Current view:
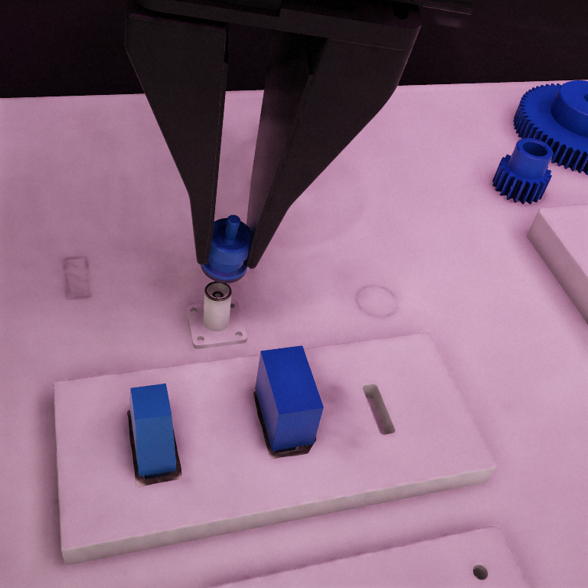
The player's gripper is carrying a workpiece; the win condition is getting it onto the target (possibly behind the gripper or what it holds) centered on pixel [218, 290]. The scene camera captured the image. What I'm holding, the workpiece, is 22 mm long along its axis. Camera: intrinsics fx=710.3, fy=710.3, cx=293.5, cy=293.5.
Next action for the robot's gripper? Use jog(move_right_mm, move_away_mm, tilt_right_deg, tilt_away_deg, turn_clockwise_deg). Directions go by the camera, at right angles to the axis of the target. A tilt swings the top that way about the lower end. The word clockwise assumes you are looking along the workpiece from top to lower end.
jog(-1.2, -4.3, -5, 9, 0)
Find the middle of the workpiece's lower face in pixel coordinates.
[223, 265]
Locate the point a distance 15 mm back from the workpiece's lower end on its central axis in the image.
[230, 234]
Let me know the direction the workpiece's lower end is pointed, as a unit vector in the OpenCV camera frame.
[-0.21, 0.56, 0.80]
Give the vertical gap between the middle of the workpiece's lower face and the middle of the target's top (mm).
6.7
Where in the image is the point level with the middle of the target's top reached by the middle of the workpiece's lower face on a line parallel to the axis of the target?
[222, 280]
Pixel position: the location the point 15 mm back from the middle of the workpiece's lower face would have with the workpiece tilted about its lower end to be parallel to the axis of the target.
[226, 228]
